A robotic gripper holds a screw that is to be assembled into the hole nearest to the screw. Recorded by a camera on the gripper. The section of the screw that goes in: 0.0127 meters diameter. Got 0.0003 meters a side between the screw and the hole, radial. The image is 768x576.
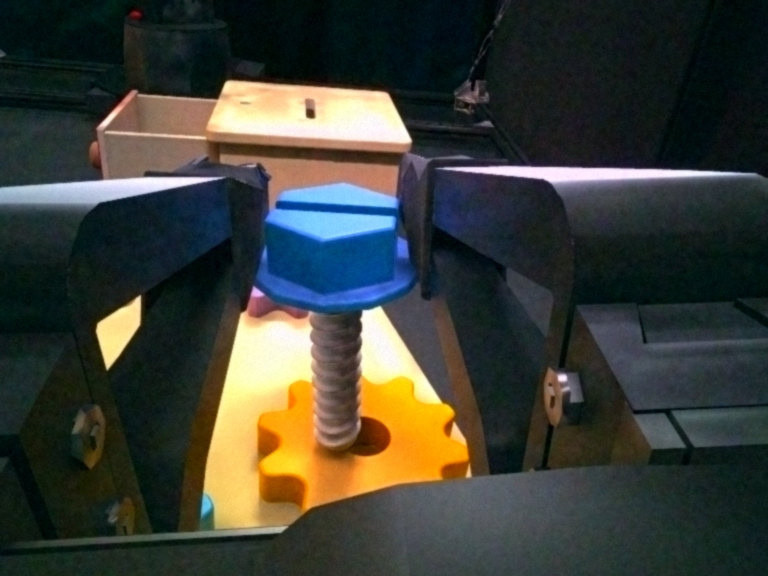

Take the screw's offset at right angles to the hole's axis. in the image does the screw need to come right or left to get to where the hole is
right
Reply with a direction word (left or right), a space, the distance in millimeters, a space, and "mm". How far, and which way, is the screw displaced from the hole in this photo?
left 6 mm
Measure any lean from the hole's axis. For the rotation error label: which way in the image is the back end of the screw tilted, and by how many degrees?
Left, 4°
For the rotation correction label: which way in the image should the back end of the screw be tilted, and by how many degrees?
Right, 4°
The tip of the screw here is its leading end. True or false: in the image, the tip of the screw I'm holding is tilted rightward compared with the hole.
True
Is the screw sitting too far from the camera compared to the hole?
No
